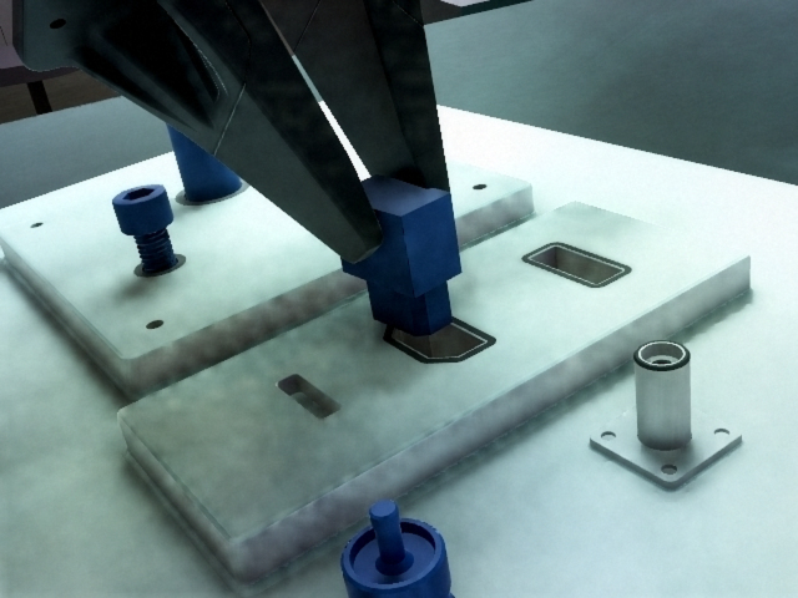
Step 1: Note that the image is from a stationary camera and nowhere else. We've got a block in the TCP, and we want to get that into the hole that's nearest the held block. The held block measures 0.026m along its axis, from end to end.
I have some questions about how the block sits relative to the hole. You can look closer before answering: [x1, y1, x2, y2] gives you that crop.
[310, 150, 550, 390]
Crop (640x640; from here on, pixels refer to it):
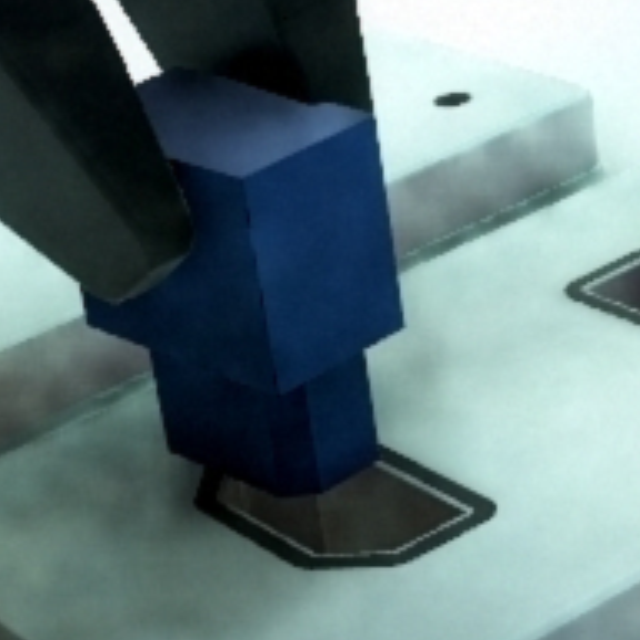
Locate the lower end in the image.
(264, 451)
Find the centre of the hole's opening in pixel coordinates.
(326, 495)
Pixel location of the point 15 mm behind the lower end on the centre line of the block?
(232, 266)
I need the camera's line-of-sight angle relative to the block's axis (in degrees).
62
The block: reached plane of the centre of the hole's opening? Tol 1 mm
Yes
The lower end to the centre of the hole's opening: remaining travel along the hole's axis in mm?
0 mm
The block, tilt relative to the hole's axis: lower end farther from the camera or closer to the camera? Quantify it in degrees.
1° closer
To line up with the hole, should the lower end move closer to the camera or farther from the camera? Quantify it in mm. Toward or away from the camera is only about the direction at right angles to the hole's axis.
8 mm closer
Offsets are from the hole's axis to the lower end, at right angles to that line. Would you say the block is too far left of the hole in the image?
Yes
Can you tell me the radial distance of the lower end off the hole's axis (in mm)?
9
